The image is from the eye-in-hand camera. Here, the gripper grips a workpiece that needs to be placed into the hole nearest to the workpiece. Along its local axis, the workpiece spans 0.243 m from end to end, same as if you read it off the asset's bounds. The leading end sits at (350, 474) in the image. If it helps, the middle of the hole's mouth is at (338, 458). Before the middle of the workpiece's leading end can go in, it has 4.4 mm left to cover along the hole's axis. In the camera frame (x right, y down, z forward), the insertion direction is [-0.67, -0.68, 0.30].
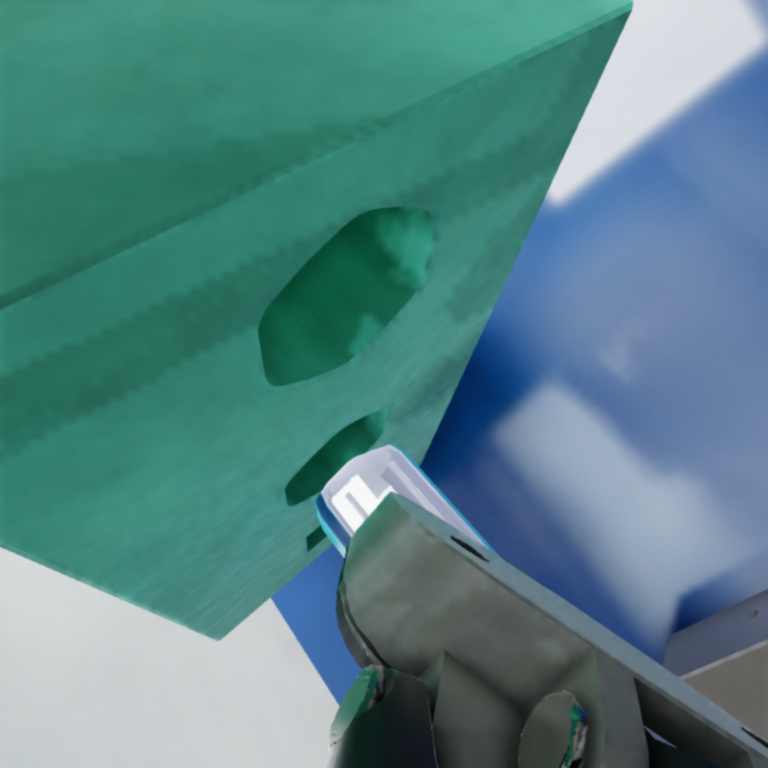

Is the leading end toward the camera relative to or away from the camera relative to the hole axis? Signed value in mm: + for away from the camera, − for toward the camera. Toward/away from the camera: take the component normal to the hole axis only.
-0.4
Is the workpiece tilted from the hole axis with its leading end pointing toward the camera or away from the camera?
away
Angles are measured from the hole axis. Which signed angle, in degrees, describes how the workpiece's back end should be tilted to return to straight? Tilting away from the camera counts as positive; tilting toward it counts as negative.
+6°
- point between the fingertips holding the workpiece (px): (471, 598)
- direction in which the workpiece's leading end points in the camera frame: [-0.63, -0.67, 0.40]
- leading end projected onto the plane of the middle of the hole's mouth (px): (336, 458)
